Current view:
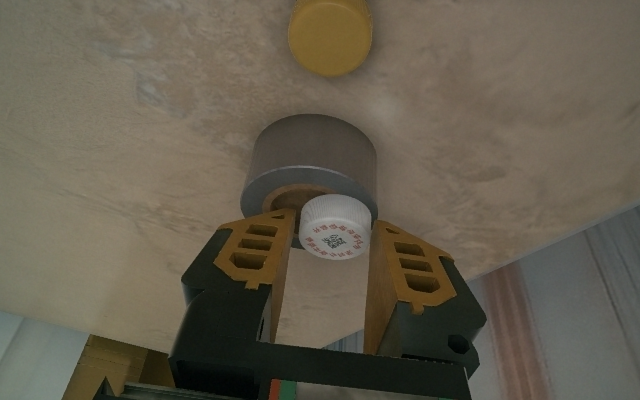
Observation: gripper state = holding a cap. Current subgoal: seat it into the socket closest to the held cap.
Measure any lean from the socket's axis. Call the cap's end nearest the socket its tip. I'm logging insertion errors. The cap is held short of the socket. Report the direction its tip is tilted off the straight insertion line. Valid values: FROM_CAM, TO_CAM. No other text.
FROM_CAM

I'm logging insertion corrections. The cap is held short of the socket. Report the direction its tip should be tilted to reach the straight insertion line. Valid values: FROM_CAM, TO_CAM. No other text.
TO_CAM

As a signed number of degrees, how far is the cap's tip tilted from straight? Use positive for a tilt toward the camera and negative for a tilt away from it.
-2°

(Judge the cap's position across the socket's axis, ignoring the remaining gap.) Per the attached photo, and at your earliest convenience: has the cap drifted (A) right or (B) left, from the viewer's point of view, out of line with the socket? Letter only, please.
A

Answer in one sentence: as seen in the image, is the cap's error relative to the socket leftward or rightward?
Its error is rightward.
